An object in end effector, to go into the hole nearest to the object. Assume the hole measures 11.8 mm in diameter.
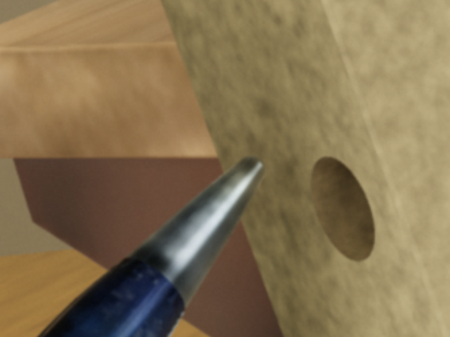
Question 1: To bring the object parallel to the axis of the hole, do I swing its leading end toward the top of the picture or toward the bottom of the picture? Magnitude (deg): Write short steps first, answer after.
Leading end at [257, 162]
20 mm back along its center line: [145, 294]
If it were straight, that would be at [99, 224]
The difference has a component of 81.4 px toward the bottom of the picture
At about 9.58 px/mm, that's 81.4 / 9.58 = 8.5 mm
Its tail end leans asin(8.5 / 20) = 25° that way, so its leading end points toward the top of the picture
Answer: Down, 25°
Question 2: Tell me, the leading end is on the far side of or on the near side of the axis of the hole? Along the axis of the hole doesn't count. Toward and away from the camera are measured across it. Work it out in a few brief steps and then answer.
Leading end at [257, 162], hole at [342, 209]
Gap along the axis ≈ 6.1 mm
Pushed straight in, it lands at [304, 144]
Its miss has a component of 11.5 px to the far side
Scale that way ≈ 4.46 px/mm
Offset = 11.5 / 4.46 = 2.6 mm
Answer: Far side
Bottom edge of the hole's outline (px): [363, 260]
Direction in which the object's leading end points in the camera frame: [0.58, -0.71, 0.40]
